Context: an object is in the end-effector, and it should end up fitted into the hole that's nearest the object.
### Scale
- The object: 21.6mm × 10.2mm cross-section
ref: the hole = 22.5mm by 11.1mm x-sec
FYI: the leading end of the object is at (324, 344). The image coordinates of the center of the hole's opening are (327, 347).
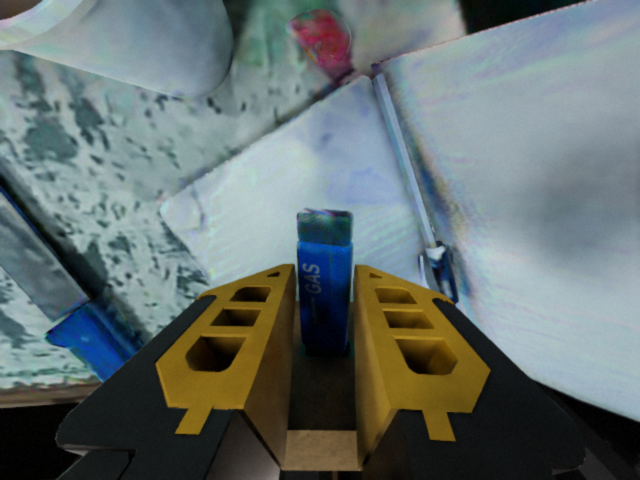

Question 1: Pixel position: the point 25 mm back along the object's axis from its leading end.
(324, 303)

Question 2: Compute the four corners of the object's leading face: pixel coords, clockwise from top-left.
(307, 331), (347, 341), (343, 358), (300, 346)

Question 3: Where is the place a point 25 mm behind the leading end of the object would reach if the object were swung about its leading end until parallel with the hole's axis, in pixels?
(325, 299)

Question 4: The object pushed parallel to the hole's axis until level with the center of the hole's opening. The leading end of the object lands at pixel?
(324, 347)

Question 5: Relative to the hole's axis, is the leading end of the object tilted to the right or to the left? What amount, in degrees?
1 deg right

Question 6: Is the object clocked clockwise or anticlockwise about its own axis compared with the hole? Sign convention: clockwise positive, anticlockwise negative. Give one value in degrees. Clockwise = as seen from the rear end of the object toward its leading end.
18

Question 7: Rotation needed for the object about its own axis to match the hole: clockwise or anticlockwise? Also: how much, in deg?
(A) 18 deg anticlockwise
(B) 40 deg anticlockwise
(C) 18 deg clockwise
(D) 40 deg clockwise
A

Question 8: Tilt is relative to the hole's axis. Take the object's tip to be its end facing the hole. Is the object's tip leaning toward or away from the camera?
It's leaning away from the camera.

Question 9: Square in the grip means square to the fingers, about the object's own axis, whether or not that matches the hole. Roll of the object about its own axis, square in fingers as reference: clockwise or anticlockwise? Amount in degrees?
15 deg clockwise

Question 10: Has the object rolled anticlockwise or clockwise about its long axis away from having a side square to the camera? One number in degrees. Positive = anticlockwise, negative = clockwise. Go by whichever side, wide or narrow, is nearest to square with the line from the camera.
-16
